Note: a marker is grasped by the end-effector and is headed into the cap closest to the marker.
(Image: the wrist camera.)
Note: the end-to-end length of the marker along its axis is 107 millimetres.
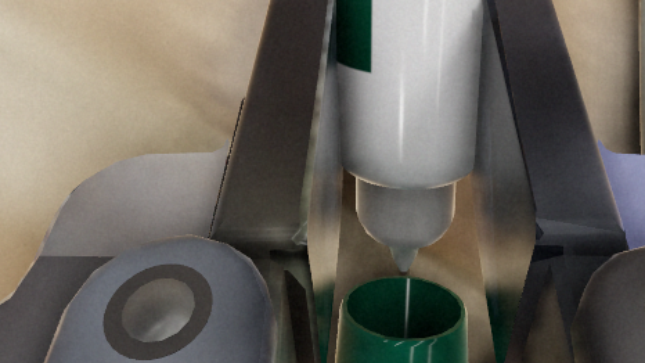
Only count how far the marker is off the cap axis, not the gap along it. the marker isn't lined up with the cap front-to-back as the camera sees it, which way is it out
back, away from the camera
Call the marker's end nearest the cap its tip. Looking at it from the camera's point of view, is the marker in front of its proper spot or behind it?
behind
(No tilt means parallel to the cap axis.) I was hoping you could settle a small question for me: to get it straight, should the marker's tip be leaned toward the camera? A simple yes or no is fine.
Yes
